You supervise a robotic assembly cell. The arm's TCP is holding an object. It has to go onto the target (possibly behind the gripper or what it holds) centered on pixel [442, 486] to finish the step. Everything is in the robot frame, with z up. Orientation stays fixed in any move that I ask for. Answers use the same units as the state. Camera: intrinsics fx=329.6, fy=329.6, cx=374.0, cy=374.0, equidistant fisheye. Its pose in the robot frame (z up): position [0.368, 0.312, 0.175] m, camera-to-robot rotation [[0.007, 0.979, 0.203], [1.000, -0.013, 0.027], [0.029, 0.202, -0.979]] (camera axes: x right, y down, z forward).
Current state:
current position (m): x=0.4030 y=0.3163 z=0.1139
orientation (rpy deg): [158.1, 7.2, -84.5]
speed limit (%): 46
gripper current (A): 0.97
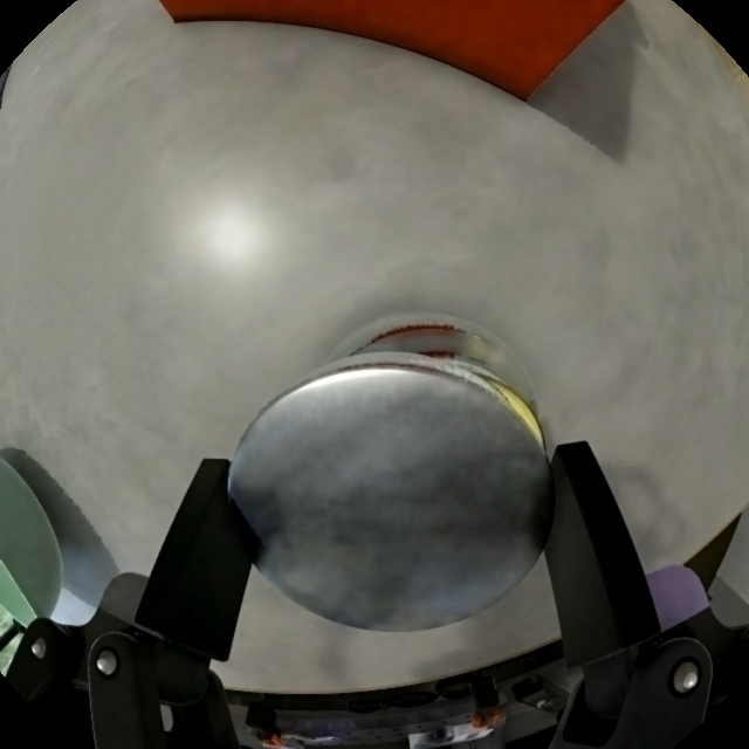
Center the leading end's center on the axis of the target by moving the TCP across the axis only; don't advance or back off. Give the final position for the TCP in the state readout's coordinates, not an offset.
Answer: x=0.4052 y=0.3296 z=0.1139
